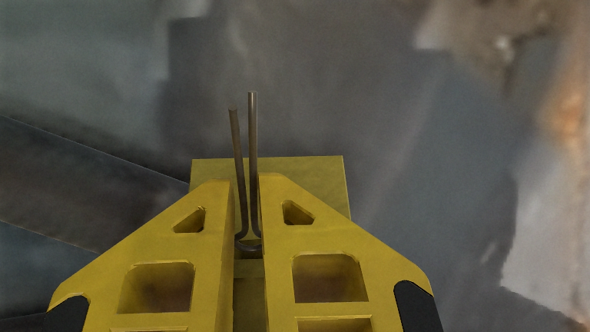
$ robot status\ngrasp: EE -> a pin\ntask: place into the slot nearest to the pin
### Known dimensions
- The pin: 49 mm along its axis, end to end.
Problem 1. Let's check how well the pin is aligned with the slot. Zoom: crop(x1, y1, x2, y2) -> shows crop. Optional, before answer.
crop(140, 122, 350, 332)
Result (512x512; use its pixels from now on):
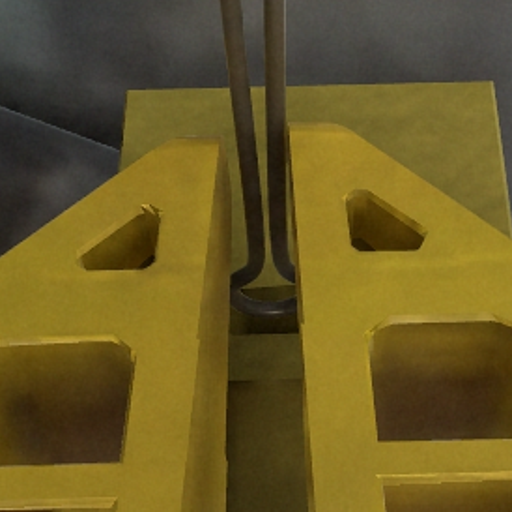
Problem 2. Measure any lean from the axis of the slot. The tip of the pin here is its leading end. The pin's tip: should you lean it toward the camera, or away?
toward
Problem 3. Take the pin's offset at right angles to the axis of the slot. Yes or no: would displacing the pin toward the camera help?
No
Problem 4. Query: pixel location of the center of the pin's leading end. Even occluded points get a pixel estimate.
[272, 314]
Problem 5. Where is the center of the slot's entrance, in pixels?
[288, 308]
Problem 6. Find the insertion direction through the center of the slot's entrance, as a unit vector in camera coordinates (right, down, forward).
[0.00, 0.73, 0.69]
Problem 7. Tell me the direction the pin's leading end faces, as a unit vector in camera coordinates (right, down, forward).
[-0.02, 0.60, 0.80]
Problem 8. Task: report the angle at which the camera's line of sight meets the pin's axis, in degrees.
30
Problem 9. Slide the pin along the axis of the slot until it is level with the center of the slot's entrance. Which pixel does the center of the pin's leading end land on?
[273, 334]
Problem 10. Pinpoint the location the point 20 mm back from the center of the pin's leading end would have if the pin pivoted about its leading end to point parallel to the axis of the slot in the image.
[262, 154]
